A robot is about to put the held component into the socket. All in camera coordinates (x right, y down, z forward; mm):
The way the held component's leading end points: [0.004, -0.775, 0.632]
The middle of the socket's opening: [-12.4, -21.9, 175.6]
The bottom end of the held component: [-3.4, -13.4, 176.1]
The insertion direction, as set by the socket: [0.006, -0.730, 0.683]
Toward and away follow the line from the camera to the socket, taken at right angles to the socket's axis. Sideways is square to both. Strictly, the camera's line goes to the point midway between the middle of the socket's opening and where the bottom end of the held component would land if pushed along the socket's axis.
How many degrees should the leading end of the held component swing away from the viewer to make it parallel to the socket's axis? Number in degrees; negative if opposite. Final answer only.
4
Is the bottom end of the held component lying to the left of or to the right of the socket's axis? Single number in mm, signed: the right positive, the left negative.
9.5
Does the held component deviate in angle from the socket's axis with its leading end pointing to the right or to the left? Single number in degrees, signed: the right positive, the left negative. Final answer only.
0
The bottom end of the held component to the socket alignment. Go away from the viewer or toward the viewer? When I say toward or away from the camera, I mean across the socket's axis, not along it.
Toward
